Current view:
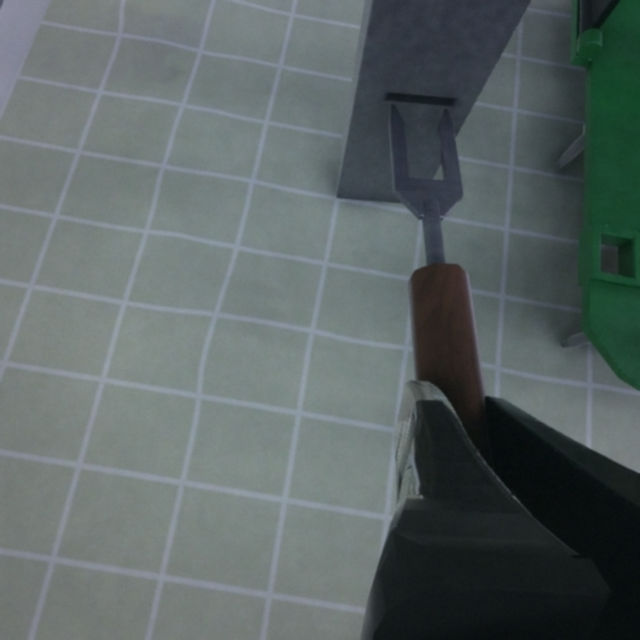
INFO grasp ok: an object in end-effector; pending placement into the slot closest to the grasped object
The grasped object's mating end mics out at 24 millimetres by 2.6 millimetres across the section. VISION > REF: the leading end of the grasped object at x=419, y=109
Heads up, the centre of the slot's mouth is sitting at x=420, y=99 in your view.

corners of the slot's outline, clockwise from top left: x=387, y=92, x=455, y=98, x=451, y=106, x=385, y=100
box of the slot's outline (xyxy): [385, 92, 455, 106]
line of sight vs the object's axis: 41.2°
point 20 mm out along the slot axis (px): x=420, y=145
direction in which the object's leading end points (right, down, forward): [0.01, -0.91, 0.42]
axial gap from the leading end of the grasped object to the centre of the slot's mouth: 3 mm
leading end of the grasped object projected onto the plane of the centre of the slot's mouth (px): x=419, y=102
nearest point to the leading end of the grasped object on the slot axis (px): x=420, y=105

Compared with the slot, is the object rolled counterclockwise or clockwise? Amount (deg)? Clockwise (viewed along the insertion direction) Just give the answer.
clockwise, 1.2°

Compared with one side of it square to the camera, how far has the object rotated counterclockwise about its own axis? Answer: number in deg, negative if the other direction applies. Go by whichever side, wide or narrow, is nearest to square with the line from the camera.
-21.3

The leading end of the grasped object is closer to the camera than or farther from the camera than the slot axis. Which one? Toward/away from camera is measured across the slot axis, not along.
farther

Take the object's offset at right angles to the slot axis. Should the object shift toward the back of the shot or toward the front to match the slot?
Toward the front

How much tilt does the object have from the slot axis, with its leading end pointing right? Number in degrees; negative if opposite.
-4.3

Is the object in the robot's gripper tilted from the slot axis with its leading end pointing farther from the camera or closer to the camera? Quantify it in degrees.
farther, 9.4°

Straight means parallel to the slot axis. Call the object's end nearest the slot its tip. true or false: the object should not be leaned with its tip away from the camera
true

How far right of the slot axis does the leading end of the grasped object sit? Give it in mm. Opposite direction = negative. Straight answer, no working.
0
